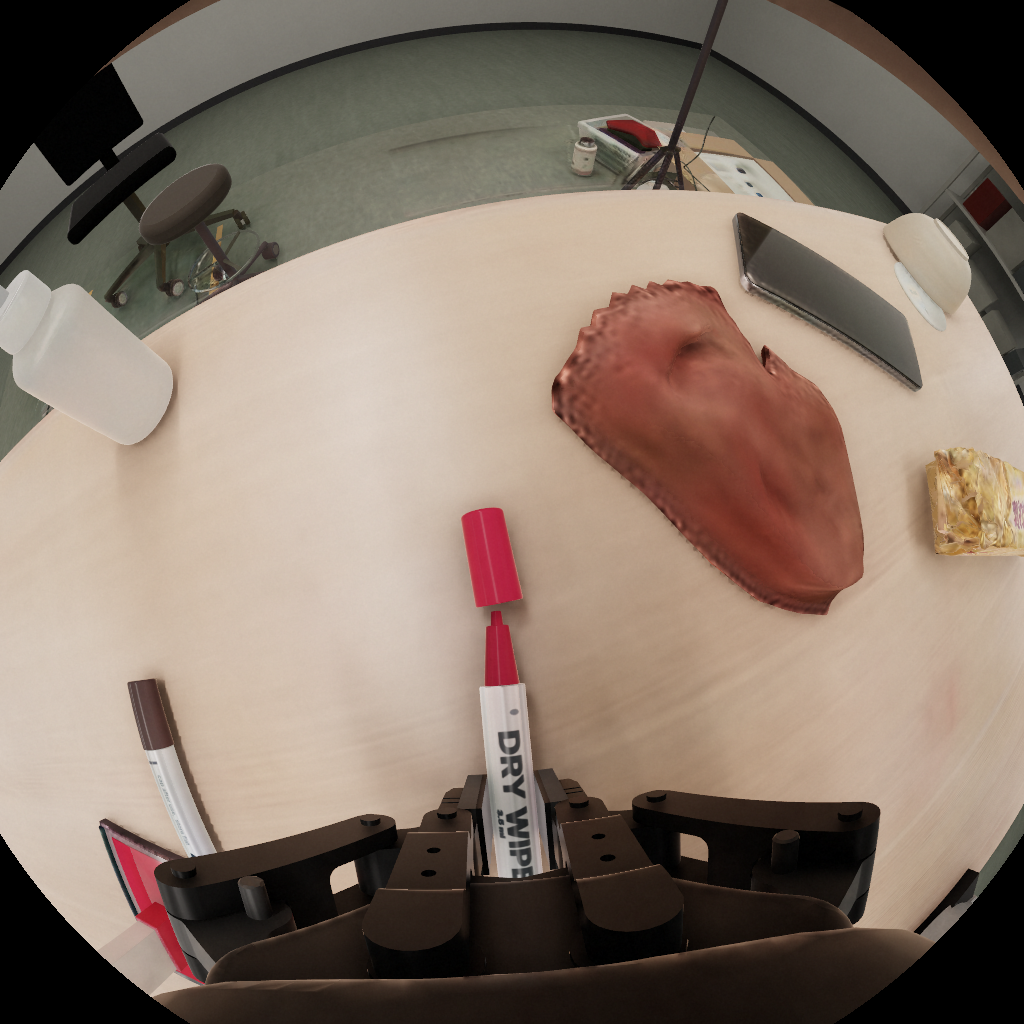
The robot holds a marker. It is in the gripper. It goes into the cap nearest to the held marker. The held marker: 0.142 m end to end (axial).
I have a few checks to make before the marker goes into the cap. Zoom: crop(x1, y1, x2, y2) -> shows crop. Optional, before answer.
crop(410, 580, 550, 720)
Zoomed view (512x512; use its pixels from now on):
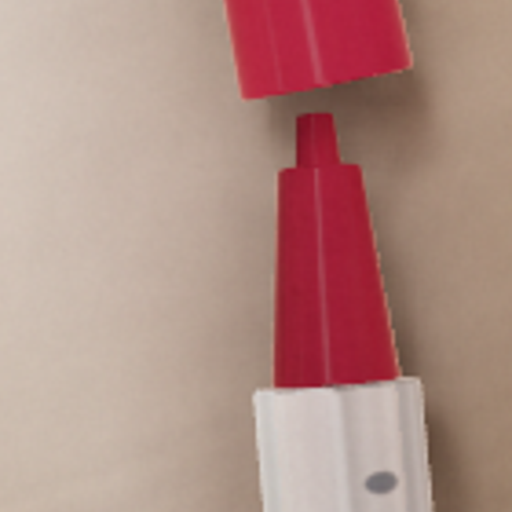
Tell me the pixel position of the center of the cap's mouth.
[327, 84]
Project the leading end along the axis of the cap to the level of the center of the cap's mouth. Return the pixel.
[308, 88]
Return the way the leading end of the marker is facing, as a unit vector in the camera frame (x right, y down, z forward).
[-0.09, -0.93, 0.37]
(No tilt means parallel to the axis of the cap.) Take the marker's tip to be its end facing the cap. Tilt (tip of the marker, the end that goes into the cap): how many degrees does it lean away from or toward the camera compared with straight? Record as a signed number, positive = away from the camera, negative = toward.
10°
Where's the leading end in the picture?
[314, 115]
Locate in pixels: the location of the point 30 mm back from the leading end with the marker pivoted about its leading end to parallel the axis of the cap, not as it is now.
[378, 417]
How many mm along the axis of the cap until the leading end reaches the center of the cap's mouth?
3 mm
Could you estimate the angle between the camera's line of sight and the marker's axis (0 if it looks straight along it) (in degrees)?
82 degrees
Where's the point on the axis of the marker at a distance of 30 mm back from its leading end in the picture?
[340, 430]
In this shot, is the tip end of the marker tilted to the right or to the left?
It's tilted to the right.
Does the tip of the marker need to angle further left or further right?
Further left
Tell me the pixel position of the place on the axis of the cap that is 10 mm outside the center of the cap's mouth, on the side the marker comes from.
[348, 187]
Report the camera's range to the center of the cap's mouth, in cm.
14.5 cm
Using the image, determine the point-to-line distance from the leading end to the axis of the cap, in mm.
2 mm
